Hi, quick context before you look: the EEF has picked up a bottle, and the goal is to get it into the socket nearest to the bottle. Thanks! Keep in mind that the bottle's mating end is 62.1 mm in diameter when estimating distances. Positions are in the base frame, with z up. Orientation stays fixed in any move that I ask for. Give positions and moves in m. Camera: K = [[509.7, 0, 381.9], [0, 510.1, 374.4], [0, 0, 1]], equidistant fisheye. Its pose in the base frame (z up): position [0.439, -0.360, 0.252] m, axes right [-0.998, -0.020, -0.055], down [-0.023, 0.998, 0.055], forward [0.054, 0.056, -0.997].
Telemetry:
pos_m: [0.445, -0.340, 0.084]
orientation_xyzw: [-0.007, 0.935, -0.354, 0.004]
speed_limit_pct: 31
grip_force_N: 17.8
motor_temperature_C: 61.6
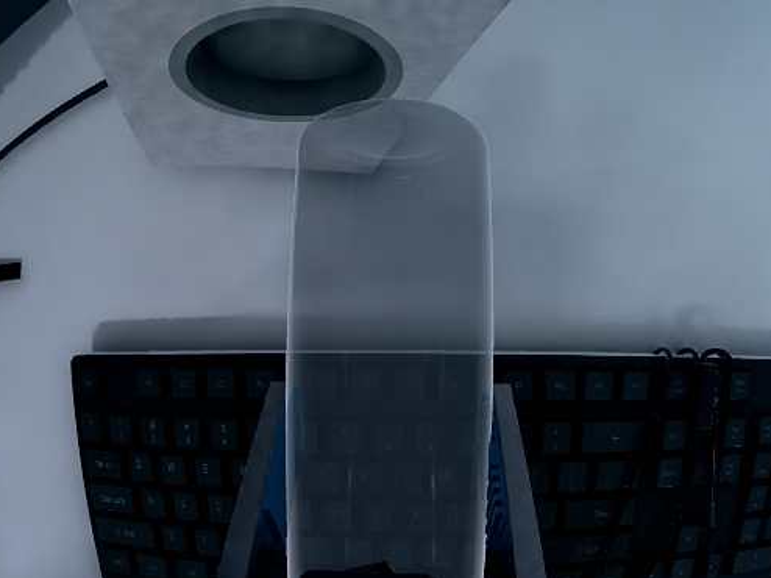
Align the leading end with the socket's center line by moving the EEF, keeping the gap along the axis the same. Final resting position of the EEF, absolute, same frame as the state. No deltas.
[0.479, -0.340, 0.101]
